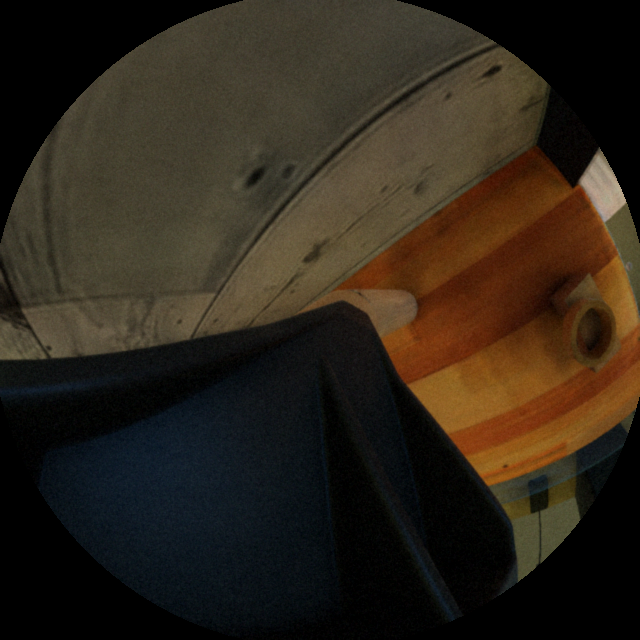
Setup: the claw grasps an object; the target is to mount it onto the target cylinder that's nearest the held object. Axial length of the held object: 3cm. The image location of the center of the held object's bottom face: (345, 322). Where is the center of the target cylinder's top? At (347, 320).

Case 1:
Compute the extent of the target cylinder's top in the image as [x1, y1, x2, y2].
[321, 289, 376, 351]
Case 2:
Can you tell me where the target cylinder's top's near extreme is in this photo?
(375, 313)
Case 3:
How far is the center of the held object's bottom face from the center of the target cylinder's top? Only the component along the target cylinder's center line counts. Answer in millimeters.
7.5 mm
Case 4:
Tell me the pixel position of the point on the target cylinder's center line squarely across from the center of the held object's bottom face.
(338, 322)
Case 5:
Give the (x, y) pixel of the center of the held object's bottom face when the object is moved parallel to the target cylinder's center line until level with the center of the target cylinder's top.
(353, 320)
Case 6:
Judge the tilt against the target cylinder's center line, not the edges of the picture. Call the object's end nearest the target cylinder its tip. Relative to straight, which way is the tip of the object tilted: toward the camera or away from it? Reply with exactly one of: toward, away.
away
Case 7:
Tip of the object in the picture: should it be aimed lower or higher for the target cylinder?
lower
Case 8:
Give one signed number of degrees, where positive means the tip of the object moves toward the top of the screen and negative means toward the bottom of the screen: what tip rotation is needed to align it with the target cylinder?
-14.9
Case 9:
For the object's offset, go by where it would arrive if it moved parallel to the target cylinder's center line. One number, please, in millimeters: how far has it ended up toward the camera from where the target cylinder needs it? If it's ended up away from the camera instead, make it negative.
+3.4 mm
